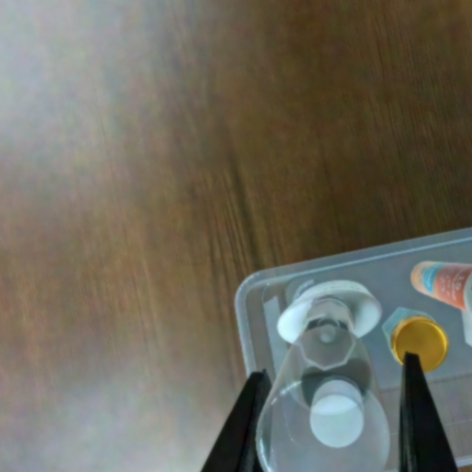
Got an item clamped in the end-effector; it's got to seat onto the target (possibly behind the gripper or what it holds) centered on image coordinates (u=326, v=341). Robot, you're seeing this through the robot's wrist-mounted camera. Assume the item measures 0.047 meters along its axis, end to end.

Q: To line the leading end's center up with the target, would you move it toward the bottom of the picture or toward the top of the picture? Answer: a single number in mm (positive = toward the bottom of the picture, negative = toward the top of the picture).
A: -2.9

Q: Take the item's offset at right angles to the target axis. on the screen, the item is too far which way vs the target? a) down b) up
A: a

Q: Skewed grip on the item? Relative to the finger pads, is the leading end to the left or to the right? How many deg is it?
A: 0°

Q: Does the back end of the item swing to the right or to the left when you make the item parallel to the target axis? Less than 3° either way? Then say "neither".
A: neither

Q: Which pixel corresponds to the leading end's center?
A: [328, 370]

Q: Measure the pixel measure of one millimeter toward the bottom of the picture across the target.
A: 2.3

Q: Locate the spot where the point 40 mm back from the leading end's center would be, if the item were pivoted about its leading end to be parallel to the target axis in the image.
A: [323, 427]

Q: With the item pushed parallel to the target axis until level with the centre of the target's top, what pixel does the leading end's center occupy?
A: [330, 347]

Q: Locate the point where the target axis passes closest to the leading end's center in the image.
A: [323, 362]
